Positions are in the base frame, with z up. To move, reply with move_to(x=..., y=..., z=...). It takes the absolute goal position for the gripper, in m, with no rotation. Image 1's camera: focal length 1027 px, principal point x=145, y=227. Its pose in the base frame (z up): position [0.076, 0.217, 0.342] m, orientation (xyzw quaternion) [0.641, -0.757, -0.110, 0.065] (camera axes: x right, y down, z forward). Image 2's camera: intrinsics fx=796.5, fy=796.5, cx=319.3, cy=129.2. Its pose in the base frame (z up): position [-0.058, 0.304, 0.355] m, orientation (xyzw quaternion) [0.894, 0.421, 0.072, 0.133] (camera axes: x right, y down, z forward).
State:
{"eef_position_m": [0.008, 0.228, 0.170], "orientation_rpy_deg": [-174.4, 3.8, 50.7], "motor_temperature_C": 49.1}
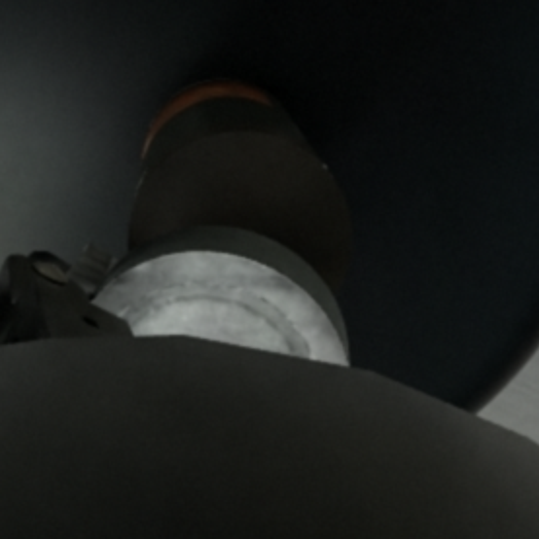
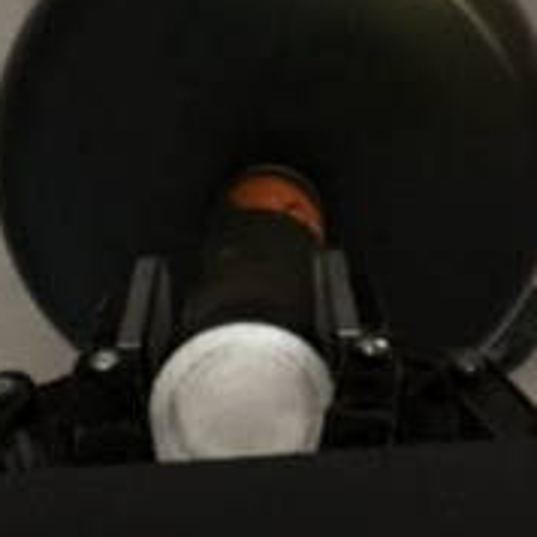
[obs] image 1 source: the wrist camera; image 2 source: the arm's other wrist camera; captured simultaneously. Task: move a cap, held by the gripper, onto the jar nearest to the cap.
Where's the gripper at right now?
[0.008, 0.228, 0.170]
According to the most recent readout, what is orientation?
[-174.4, 3.8, 50.7]
